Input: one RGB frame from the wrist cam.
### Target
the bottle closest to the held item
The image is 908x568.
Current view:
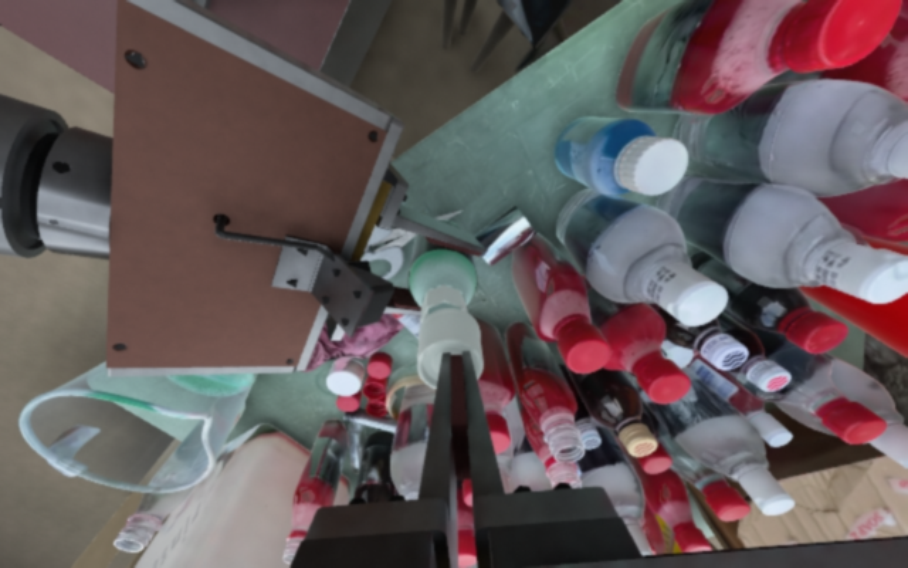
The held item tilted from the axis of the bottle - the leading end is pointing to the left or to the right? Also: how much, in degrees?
1.3° right
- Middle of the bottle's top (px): (444, 320)
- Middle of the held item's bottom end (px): (449, 333)
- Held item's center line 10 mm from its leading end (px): (449, 345)
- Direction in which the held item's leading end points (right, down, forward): [-0.03, -0.43, 0.90]
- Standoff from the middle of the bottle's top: 9.0 mm
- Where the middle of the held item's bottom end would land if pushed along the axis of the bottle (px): (448, 323)
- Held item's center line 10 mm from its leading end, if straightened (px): (450, 345)
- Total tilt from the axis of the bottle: 2.8°
